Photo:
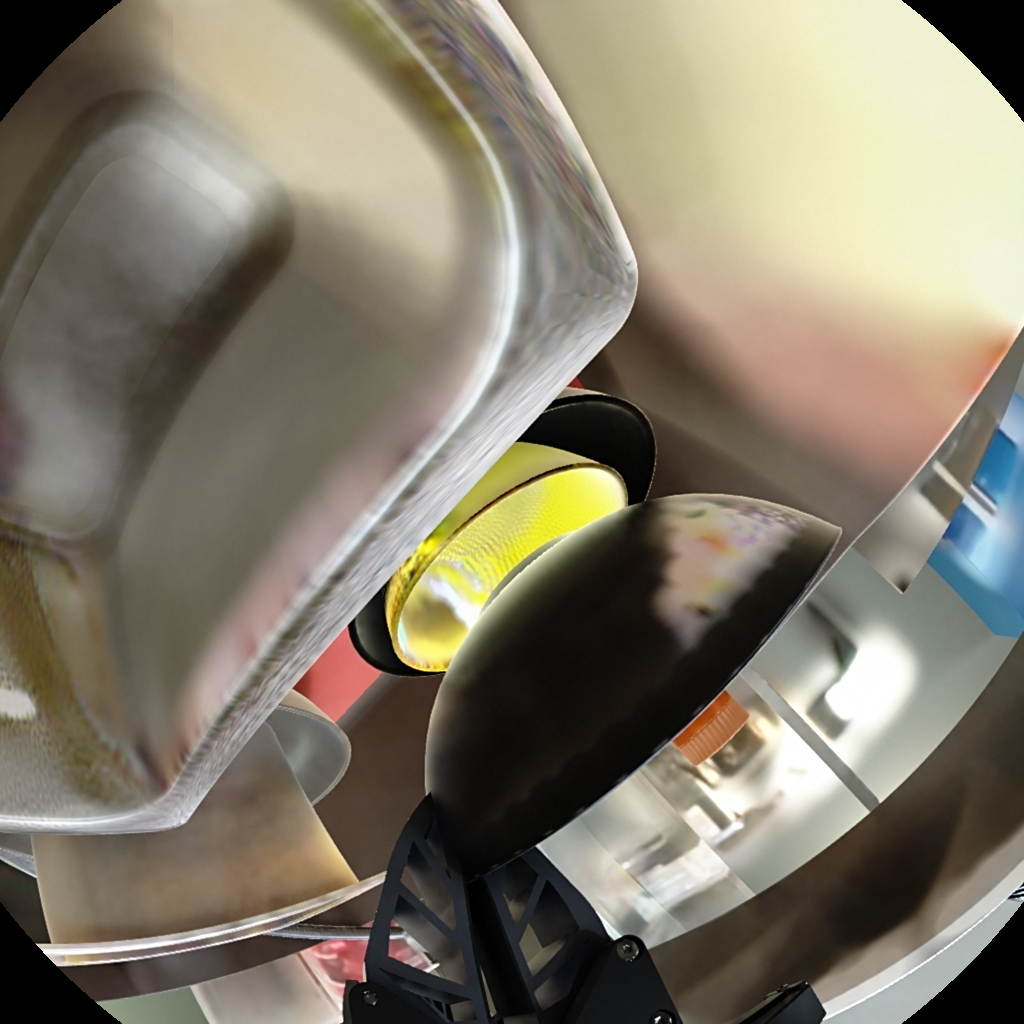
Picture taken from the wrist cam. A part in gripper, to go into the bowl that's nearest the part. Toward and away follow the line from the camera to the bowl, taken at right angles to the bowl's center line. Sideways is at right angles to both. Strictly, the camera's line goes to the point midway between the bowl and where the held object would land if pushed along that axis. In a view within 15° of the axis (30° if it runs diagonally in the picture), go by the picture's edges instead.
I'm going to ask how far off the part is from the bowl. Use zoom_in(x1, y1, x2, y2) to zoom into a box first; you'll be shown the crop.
zoom_in(220, 310, 680, 770)
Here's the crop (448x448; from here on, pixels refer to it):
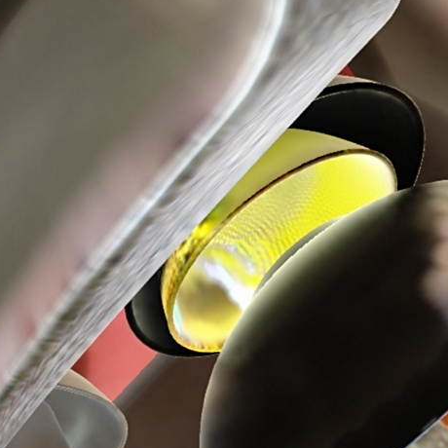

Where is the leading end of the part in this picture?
[312, 274]

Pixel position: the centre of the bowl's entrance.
[292, 264]

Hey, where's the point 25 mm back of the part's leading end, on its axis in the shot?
[352, 318]

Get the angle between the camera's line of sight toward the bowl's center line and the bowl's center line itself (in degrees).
65 deg

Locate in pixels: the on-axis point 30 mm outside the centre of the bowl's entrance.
[339, 318]

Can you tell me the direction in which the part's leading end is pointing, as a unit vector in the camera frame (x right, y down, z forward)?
[-0.60, -0.60, 0.54]

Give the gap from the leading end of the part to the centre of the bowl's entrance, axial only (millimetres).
7.5 mm

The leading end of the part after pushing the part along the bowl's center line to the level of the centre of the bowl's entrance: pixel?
[301, 262]

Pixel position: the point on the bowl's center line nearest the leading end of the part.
[304, 277]

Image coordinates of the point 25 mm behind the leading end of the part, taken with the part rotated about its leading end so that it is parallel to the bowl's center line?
[351, 319]

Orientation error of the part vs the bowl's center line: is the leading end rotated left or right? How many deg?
Left, 1 deg

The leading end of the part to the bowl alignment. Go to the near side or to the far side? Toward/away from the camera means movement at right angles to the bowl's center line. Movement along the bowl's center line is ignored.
Near side

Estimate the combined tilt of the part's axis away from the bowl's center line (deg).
1 deg
